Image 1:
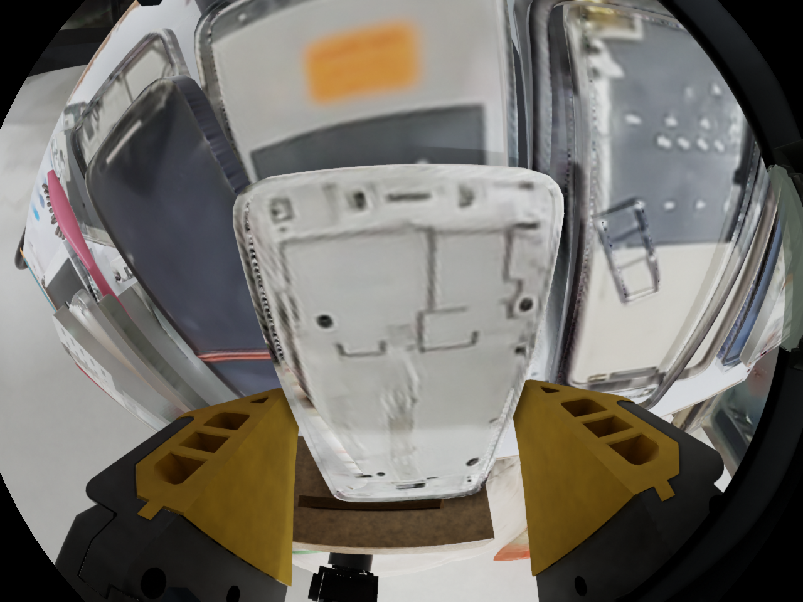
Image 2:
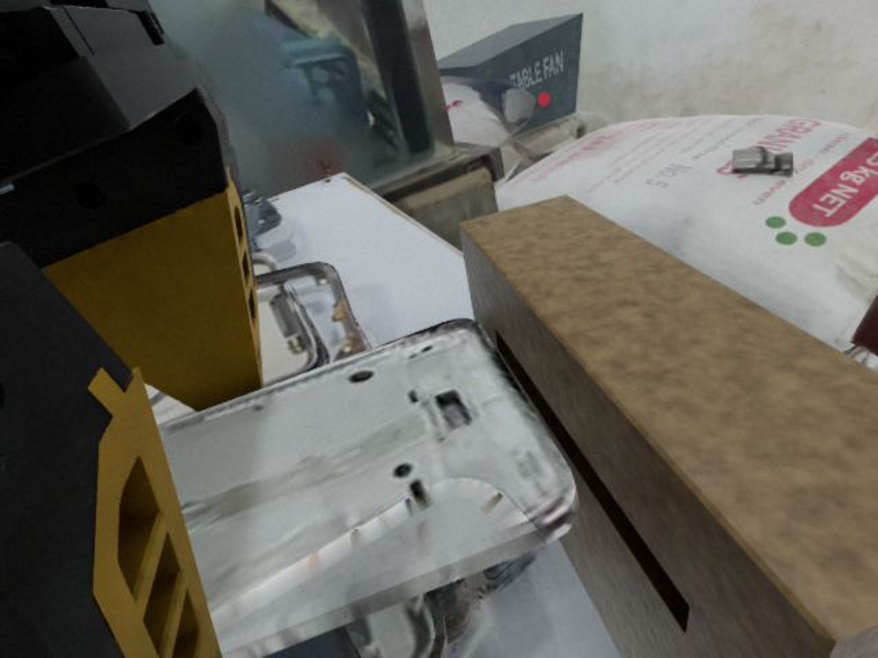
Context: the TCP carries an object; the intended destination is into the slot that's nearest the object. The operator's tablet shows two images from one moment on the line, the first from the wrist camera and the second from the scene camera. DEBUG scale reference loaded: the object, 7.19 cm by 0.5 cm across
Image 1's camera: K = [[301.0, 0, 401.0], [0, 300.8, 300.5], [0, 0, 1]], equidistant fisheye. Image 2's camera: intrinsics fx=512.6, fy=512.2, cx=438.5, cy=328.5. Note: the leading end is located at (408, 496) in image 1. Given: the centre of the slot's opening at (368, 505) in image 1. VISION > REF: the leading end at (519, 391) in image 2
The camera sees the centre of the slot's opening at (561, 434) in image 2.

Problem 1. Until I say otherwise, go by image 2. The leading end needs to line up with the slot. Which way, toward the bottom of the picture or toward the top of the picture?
Down

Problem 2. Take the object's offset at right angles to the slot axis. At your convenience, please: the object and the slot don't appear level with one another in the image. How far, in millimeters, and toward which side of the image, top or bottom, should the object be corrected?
Toward the bottom, 11 mm

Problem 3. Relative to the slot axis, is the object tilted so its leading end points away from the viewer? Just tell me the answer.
No

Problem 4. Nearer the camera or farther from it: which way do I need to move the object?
Nearer the camera.

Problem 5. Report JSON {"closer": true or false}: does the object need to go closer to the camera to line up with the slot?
{"closer": true}

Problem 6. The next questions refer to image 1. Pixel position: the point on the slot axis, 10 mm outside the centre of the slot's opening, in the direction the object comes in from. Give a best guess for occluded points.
(366, 499)

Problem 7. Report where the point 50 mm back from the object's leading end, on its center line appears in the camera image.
(407, 446)

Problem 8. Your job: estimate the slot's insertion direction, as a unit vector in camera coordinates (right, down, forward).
[0.04, 0.81, 0.59]

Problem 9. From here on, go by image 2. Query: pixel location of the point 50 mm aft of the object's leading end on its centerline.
(308, 471)

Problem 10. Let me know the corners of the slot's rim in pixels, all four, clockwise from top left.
(494, 327), (689, 606), (685, 634), (497, 349)

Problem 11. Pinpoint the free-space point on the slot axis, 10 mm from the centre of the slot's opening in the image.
(511, 450)

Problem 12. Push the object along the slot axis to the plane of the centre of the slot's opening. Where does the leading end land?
(523, 389)

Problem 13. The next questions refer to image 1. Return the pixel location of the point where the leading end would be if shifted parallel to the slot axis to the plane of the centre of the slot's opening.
(408, 497)

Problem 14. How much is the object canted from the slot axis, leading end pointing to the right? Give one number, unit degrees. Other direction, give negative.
-2

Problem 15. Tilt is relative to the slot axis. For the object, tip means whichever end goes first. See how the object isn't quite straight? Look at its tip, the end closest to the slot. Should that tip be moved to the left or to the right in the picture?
Right
